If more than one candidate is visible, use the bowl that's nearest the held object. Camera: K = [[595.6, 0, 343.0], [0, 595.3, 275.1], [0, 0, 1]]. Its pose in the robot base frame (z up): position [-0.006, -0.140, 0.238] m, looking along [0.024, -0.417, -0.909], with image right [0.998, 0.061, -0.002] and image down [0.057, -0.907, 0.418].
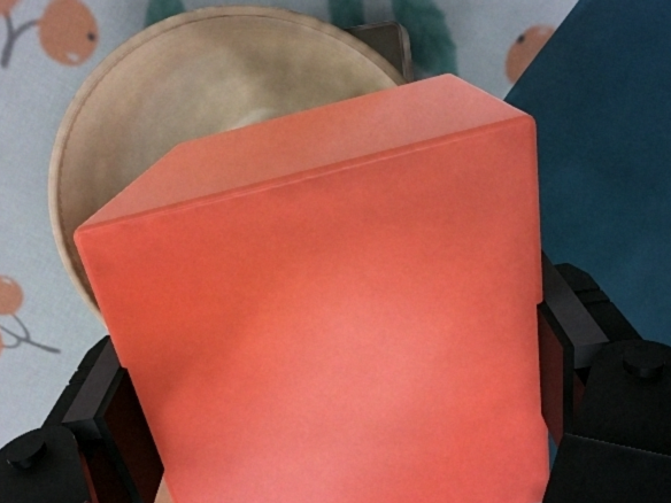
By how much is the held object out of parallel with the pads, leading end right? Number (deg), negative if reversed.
0
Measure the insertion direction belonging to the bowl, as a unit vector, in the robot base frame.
[0.00, 0.00, -1.00]
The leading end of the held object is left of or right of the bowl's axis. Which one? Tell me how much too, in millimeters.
Right, 23 mm
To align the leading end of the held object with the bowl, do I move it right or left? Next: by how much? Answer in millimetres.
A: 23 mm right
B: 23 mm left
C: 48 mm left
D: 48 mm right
B
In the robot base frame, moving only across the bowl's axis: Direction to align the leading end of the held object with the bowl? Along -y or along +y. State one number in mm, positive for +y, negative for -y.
-1
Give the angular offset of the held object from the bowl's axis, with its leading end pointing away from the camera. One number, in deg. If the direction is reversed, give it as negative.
+1
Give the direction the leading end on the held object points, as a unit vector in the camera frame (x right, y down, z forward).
[-0.01, -0.40, 0.91]
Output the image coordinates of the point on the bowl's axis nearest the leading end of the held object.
x=250, y=241
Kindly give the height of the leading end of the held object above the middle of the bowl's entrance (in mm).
10 mm
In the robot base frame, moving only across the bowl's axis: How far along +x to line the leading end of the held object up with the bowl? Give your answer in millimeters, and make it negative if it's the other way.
-24
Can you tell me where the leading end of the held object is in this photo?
x=336, y=244
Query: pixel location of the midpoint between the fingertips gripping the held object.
x=337, y=313
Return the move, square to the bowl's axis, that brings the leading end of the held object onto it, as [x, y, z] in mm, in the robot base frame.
[-23.5, -0.6, 0.0]
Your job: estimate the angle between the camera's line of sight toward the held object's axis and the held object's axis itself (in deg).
21°
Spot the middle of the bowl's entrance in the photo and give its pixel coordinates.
x=255, y=229
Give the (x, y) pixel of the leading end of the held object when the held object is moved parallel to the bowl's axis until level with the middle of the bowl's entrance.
x=337, y=232
